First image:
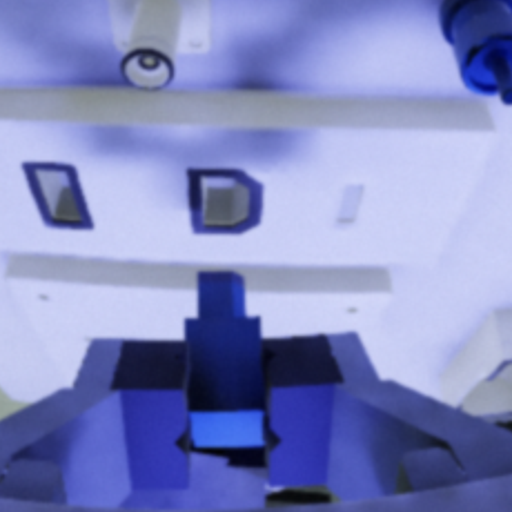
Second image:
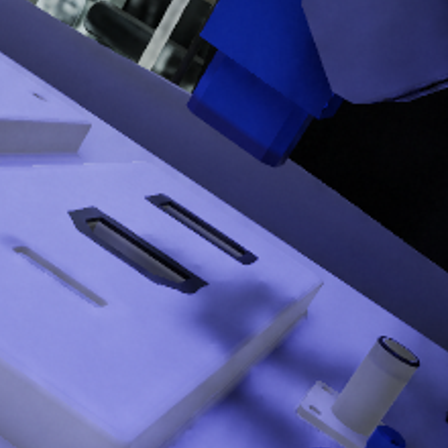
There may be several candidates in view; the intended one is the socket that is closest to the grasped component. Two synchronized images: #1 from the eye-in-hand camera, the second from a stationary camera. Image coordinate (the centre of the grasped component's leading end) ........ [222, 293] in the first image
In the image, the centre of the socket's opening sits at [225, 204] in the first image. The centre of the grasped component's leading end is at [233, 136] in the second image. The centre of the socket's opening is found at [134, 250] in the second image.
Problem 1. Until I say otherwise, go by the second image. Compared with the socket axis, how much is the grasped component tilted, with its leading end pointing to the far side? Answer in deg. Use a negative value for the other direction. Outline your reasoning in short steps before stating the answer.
If it were straight, the grasped component would be seen about 82° from end-on
It's seen about 78° from end-on
Its tail end leans 82 - 78 = 4° to the near side, so its leading end points to the far side
So: 4

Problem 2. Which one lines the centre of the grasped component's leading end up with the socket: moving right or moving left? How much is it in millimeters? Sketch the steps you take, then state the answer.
Leading end at [233, 136], socket at [134, 250]
Gap along the axis ≈ 24.2 mm
Pushed straight in, it lands at [157, 266]
Its miss has a component of 27.2 px right
Scale that way ≈ 6.31 px/mm
Offset = 27.2 / 6.31 = 4.3 mm
So: Left, 4.3 mm

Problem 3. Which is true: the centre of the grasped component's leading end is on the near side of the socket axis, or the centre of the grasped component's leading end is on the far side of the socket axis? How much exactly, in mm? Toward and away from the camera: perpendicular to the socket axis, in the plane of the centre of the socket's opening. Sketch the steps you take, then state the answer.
The second image: leading end at [233, 136], socket at [134, 250]
The first image: leading end at [222, 293], socket at [225, 204]
Let g be the gap along the axis, d the offset away from the second image's camera, and s the offset to the right in the second image
s ≈ 4.3 mm
In the second image it looks 22.7 mm out along the axis: 0.96 g + 0.29 d = 22.7
In the first image it looks 0.2 mm across the axis (right is positive): -0.96 d - 0.28 s = 0.2
Solving: g = 24.1 mm, d = -1.5 mm
So: Near side, 1.5 mm

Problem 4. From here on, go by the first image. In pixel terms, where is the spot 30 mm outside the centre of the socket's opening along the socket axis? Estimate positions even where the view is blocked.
[219, 331]

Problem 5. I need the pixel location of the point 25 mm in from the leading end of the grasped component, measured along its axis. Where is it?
[226, 420]

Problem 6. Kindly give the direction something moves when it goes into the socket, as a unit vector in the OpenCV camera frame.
[0.04, -0.71, 0.71]

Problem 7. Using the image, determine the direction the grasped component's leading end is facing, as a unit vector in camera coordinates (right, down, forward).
[-0.03, -0.68, 0.73]

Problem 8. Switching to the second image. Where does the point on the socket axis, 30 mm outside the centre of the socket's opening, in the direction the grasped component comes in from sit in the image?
[228, 87]

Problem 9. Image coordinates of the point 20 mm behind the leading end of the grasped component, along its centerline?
[303, 22]

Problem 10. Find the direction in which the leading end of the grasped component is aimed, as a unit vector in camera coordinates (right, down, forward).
[-0.54, 0.78, 0.32]

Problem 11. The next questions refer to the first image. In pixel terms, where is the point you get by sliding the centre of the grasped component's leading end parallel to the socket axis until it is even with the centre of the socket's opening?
[227, 191]

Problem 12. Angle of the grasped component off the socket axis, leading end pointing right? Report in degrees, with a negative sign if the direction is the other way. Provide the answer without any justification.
-4
